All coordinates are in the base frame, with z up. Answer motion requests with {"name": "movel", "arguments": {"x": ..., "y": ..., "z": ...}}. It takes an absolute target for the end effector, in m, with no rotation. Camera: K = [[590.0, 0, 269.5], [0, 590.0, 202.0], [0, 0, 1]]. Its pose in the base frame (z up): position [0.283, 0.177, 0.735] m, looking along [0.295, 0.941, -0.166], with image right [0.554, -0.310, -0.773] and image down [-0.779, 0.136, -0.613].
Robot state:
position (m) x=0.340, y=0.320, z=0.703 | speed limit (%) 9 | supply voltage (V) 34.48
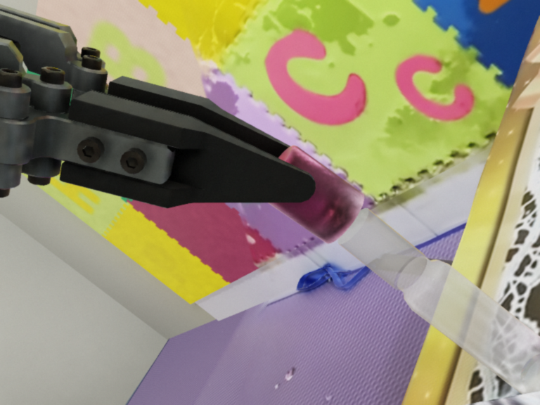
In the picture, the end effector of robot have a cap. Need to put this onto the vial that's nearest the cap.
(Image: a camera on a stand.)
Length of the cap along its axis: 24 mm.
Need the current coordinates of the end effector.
x=0.340, y=0.320, z=0.703
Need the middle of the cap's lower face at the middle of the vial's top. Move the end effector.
{"name": "movel", "arguments": {"x": 0.340, "y": 0.320, "z": 0.700}}
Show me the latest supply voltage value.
34.48 V
